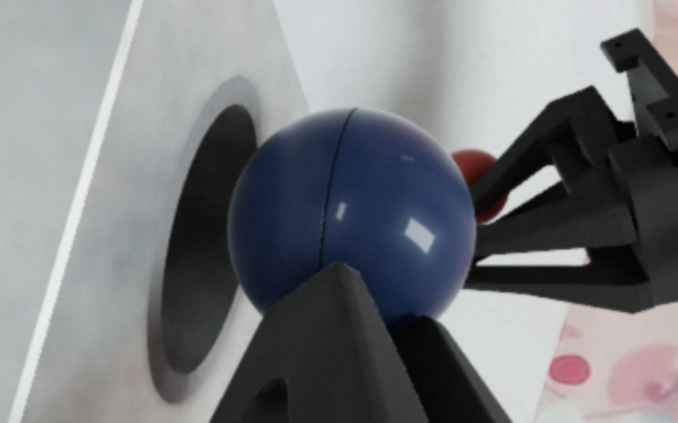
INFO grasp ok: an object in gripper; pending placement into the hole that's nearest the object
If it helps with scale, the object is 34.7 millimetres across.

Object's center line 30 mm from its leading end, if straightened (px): (437, 258)
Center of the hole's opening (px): (217, 239)
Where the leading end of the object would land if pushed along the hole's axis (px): (221, 214)
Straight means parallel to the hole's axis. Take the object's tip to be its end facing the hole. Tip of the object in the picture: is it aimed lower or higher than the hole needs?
lower
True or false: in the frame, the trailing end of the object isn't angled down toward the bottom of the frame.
True
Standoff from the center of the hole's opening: 2 mm
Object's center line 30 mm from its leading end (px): (439, 240)
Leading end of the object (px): (235, 217)
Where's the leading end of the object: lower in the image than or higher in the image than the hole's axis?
Higher
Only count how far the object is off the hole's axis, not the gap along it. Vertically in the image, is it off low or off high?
High
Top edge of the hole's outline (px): (245, 107)
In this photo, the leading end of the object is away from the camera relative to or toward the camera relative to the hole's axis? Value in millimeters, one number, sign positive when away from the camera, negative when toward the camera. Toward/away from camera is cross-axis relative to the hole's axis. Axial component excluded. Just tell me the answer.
0
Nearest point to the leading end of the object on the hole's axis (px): (230, 242)
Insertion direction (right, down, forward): [-0.97, -0.19, 0.17]
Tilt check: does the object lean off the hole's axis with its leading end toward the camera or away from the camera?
Away
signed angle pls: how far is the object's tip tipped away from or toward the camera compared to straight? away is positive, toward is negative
+5°
